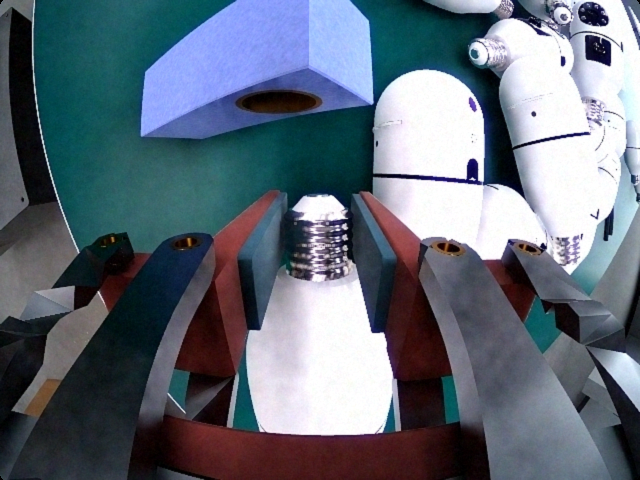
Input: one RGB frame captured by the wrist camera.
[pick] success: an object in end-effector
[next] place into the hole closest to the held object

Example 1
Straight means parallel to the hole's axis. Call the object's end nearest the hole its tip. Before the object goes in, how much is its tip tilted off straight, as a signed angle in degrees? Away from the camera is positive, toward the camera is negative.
-2°

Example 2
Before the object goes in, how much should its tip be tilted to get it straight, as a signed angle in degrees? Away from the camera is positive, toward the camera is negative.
+2°

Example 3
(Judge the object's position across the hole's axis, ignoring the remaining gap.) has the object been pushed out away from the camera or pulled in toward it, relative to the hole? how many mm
pushed out away from the camera, 3 mm

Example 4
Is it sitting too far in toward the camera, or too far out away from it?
Too far out away from it

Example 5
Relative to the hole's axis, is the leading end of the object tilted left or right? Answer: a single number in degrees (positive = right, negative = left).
0
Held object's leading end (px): (318, 194)
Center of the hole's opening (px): (278, 103)
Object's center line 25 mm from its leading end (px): (319, 262)
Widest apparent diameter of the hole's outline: 74 px
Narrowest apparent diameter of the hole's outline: 20 px
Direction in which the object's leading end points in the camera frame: [-0.01, -0.97, -0.24]
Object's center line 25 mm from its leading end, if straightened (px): (318, 263)
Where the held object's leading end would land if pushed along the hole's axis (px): (317, 104)
